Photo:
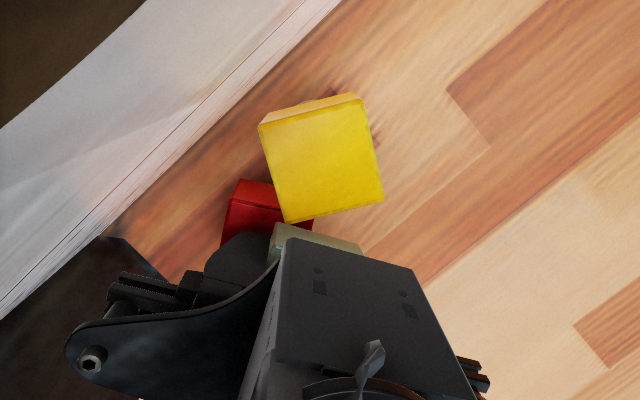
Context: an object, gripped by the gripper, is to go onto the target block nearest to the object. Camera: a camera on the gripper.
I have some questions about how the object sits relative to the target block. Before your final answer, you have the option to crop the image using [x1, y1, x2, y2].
[190, 80, 470, 360]
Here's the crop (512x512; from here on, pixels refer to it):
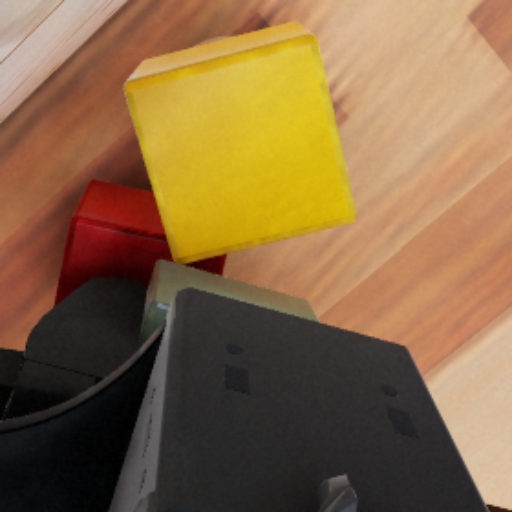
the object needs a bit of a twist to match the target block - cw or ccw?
ccw
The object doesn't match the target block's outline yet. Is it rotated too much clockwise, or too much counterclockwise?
It's rotated too much clockwise.
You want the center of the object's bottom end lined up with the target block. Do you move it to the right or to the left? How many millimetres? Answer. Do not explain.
15.1 mm left
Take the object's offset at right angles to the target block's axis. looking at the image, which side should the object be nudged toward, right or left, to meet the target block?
left
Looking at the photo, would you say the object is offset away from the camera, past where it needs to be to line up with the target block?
Yes
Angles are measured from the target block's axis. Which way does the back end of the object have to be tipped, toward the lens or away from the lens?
Away from the lens
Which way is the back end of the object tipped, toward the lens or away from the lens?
Toward the lens
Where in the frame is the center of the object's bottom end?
(211, 352)
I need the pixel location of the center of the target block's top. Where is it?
(134, 304)
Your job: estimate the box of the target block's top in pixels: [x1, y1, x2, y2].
[43, 215, 229, 388]
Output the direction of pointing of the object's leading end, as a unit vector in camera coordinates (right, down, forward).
[-0.06, -0.19, 0.98]
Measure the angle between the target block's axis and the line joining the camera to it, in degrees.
22
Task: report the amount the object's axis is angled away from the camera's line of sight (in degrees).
19
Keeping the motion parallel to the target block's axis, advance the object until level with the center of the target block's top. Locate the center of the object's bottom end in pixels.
(211, 334)
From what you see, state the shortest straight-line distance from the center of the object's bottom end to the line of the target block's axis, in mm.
15.8
